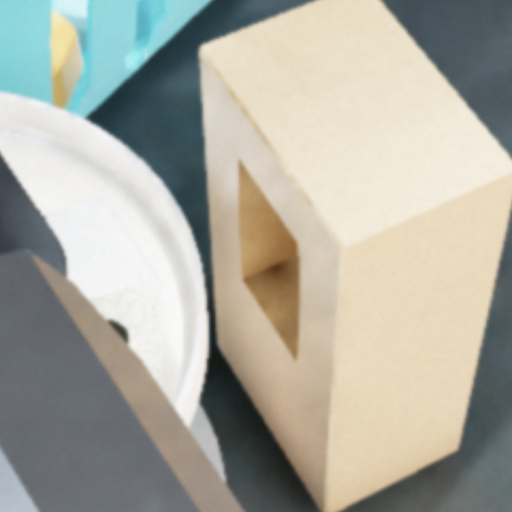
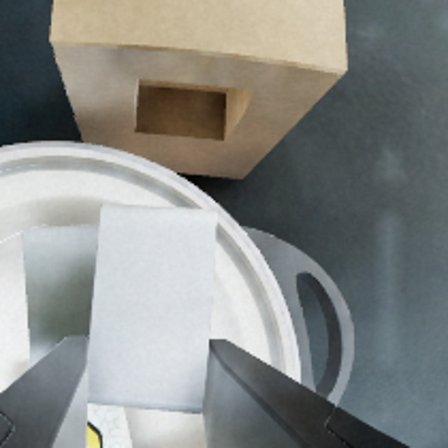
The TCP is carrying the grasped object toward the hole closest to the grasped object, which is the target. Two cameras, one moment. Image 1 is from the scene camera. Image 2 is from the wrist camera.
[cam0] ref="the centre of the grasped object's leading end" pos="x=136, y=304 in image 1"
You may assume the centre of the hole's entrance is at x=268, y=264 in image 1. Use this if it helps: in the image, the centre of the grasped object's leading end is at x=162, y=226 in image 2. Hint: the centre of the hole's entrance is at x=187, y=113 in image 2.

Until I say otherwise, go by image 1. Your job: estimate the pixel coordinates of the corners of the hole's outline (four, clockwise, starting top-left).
x=236, y=155, x=301, y=248, x=298, y=364, x=241, y=277
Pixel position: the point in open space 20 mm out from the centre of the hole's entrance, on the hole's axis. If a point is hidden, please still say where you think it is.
x=170, y=308
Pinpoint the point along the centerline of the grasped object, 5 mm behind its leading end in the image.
x=110, y=313
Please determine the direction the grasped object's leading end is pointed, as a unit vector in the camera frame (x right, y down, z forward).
[0.86, -0.33, 0.39]
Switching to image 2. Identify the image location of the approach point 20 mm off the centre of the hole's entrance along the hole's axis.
x=182, y=204
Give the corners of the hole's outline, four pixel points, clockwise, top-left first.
x=133, y=79, x=257, y=91, x=226, y=141, x=133, y=132
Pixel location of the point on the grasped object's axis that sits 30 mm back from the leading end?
x=151, y=371
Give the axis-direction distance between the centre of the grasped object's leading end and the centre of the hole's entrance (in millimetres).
25.0 mm
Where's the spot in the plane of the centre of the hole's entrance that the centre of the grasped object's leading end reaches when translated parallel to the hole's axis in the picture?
x=169, y=112
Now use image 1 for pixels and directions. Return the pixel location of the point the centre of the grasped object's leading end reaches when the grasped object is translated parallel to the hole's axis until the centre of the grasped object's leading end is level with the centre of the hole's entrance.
x=258, y=249
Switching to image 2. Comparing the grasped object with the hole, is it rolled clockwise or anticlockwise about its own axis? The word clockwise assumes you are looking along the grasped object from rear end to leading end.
anticlockwise
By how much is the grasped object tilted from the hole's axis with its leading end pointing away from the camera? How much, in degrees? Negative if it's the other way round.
6.5
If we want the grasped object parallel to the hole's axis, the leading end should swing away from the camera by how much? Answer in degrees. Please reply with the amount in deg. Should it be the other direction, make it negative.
-6.5
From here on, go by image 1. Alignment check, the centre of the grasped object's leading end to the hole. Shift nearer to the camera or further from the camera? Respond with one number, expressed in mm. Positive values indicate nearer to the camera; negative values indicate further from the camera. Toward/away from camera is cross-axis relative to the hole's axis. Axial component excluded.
2.2
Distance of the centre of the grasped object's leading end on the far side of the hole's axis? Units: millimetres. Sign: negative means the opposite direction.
2.2
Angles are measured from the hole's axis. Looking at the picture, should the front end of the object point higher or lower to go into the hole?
higher
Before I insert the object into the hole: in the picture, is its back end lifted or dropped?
Lifted
